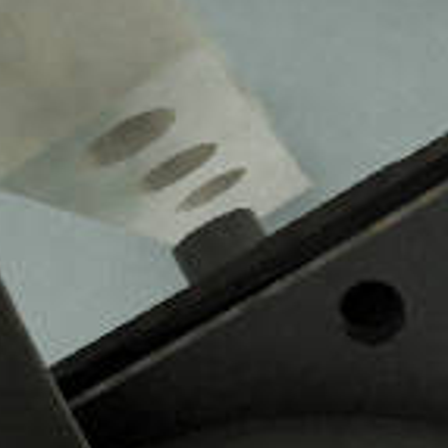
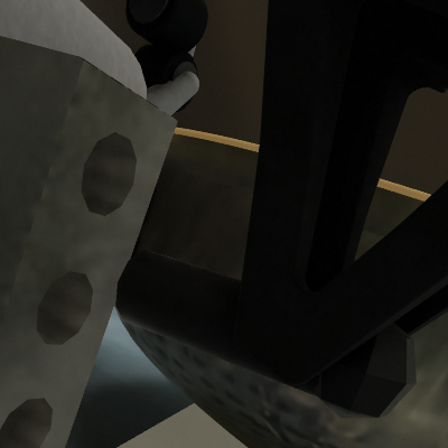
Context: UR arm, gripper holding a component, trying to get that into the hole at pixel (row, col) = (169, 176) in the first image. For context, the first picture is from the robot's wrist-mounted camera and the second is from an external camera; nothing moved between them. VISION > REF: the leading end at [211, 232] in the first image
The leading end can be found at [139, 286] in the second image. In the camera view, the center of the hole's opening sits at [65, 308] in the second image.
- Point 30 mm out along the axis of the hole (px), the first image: [261, 309]
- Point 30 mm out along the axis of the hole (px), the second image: [174, 362]
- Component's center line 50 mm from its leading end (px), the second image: [366, 367]
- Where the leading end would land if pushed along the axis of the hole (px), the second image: [84, 261]
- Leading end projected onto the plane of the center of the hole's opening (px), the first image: [165, 156]
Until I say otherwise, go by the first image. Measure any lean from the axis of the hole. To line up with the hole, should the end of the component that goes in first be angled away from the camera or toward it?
toward
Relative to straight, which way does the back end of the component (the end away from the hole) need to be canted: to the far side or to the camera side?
Far side
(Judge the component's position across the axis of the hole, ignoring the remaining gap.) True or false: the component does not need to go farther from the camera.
False
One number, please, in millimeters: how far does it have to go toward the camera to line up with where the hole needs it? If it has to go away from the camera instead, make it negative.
-11.1 mm
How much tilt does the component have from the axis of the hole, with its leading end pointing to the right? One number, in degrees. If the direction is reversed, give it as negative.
1
